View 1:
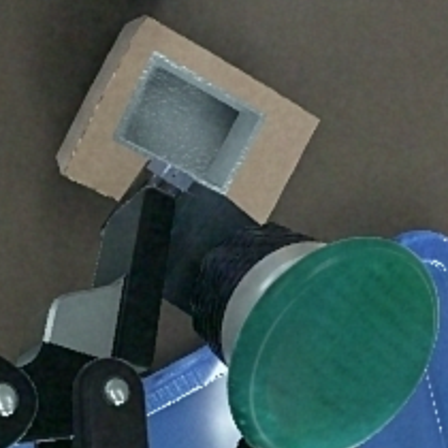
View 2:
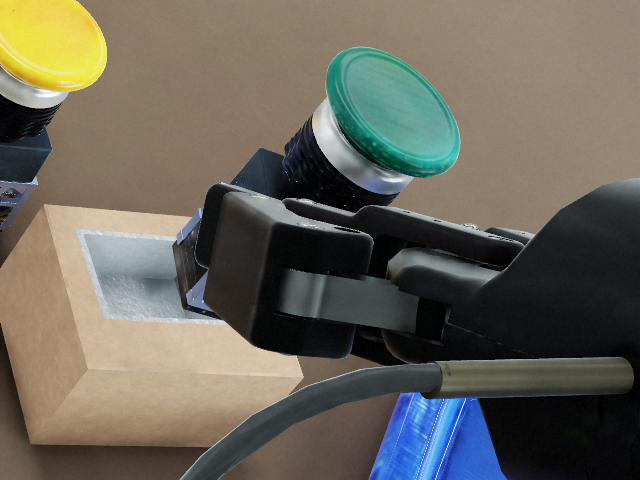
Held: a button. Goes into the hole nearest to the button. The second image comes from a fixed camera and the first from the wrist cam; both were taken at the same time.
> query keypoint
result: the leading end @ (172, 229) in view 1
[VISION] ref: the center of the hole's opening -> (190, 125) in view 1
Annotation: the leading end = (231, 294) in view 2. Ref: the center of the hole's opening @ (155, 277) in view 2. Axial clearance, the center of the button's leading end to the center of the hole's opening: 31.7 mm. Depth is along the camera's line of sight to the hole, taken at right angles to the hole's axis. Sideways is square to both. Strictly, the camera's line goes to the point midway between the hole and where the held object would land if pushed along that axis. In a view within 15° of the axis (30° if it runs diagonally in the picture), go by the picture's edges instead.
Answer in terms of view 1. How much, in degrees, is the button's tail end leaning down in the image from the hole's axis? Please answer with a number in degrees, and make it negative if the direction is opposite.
0.7

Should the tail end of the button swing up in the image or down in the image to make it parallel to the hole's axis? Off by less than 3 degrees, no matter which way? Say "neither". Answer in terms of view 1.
neither

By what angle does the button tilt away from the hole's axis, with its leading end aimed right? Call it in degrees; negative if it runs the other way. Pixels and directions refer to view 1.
-5.1

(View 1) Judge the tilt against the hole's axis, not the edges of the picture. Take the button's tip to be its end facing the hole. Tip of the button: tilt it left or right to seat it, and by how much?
Right by 5.1°

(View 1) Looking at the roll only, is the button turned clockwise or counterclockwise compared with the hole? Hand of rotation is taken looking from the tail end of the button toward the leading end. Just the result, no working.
Clockwise

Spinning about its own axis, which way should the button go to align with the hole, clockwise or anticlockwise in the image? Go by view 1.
It should go anticlockwise.

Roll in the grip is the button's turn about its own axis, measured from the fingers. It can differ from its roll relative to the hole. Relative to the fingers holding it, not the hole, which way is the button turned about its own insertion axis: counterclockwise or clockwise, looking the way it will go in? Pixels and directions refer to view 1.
Clockwise

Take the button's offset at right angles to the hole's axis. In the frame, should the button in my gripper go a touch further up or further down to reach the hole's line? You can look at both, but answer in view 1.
up

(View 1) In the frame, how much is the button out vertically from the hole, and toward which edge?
23.6 mm, toward the bottom edge
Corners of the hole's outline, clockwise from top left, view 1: (158, 57), (260, 116), (221, 190), (116, 137)
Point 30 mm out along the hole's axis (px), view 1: (221, 137)
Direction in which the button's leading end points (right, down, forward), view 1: [-0.43, -0.25, 0.87]
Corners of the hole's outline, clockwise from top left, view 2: (83, 233), (202, 243), (227, 321), (106, 314)
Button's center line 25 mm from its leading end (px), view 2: (281, 237)
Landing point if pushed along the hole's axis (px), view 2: (178, 359)
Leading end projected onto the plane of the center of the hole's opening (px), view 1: (148, 202)
